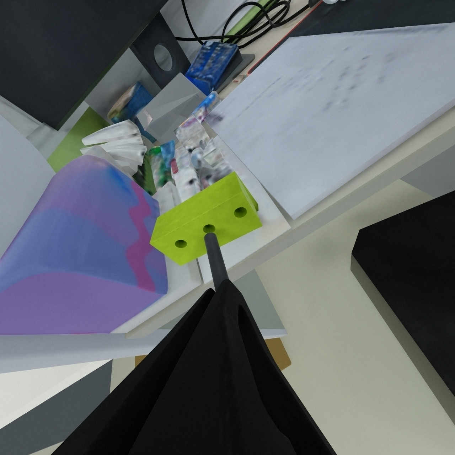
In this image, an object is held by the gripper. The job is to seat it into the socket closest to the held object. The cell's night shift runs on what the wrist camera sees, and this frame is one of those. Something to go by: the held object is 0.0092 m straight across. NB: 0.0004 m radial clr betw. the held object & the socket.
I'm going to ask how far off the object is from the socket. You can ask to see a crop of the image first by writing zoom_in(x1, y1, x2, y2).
zoom_in(170, 190, 270, 290)
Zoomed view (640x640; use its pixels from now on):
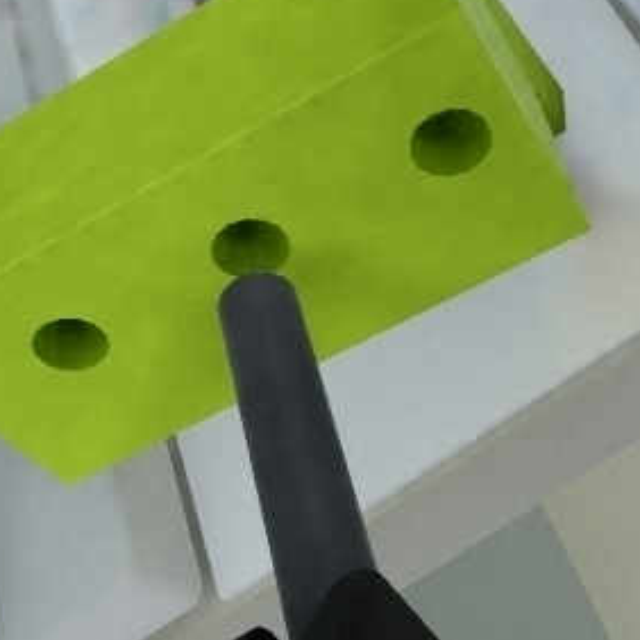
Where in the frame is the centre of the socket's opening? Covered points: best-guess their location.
(250, 249)
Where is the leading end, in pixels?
(256, 297)
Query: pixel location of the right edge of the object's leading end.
(296, 290)
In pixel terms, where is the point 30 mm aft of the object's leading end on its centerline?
(313, 525)
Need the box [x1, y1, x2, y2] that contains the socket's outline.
[211, 219, 290, 278]
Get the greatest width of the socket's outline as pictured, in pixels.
79 px
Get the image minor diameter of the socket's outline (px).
59 px
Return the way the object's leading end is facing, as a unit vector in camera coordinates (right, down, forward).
[-0.25, -0.67, 0.70]
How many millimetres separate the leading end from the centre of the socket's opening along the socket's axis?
13.2 mm
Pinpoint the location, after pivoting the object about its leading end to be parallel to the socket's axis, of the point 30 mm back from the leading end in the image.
(270, 524)
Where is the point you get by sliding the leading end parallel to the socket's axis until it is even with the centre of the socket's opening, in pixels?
(251, 221)
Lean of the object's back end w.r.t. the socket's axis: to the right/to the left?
right
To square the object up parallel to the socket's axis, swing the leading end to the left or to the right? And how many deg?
right, 8°
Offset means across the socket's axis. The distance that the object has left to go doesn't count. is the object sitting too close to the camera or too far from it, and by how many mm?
too close to the camera, 4.5 mm
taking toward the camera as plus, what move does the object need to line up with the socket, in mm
-4.5 mm
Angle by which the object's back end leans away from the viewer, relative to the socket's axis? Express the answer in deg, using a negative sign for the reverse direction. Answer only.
+2
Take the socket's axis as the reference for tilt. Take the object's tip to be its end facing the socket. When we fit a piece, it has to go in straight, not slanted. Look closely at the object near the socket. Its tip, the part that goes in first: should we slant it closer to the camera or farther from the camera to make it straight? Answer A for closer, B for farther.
B
